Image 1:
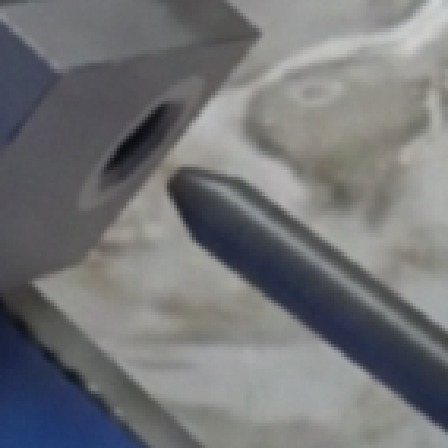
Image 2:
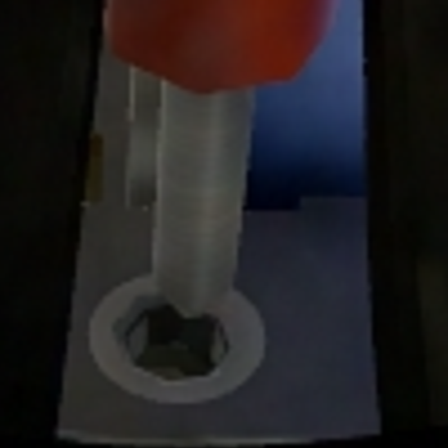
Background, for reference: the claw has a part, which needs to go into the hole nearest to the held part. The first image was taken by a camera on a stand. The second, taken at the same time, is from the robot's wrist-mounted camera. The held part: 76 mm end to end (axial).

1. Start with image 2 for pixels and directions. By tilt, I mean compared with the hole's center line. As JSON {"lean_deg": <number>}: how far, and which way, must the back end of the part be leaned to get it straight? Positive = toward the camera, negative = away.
{"lean_deg": -6}

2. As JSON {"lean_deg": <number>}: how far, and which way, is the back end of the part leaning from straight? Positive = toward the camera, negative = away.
{"lean_deg": 6}

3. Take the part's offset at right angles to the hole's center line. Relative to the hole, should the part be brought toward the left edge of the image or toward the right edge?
It should be brought toward the left edge.

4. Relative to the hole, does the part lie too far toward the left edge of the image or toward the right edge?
It lies too far toward the right edge.
